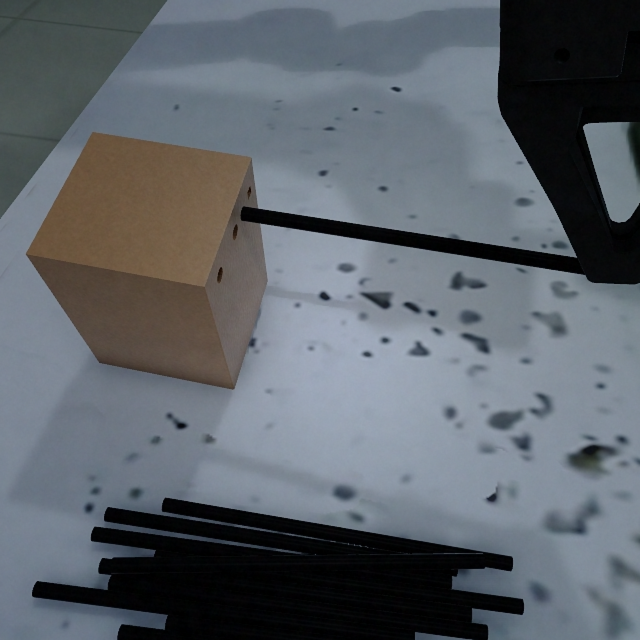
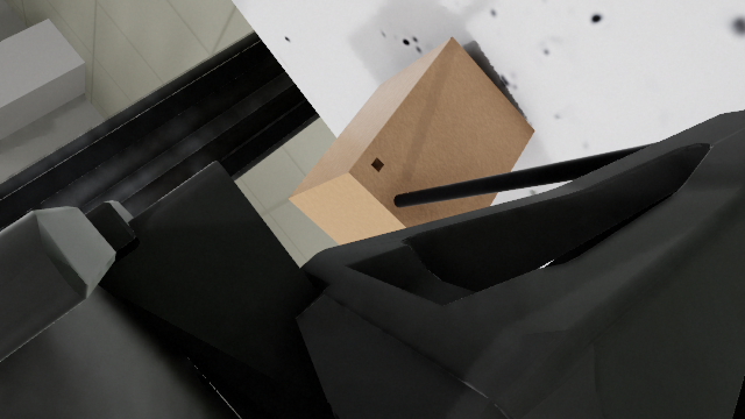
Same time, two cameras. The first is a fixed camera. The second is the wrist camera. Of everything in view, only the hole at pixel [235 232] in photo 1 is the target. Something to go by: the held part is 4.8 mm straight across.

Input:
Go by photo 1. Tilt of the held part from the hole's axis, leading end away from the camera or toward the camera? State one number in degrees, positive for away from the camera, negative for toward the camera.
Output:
+3.3
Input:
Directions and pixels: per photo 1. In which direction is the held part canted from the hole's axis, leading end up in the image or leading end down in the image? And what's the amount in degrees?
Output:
0.6 degrees down
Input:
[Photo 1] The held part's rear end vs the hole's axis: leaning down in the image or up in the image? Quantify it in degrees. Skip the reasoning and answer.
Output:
0.6 degrees up
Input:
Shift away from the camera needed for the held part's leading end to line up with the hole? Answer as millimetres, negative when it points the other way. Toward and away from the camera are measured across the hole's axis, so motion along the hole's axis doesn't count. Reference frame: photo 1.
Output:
+1.9
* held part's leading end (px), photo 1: [242, 213]
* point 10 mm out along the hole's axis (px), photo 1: [264, 237]
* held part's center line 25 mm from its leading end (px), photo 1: [316, 225]
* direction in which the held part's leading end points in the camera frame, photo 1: [-0.97, -0.18, 0.17]
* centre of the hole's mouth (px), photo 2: [412, 198]
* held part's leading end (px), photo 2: [399, 201]
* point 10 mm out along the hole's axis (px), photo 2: [427, 193]
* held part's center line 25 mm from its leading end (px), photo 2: [441, 193]
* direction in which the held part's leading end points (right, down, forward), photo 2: [-0.47, 0.08, 0.88]
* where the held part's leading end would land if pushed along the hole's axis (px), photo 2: [396, 202]
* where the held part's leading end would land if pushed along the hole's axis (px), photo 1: [236, 212]
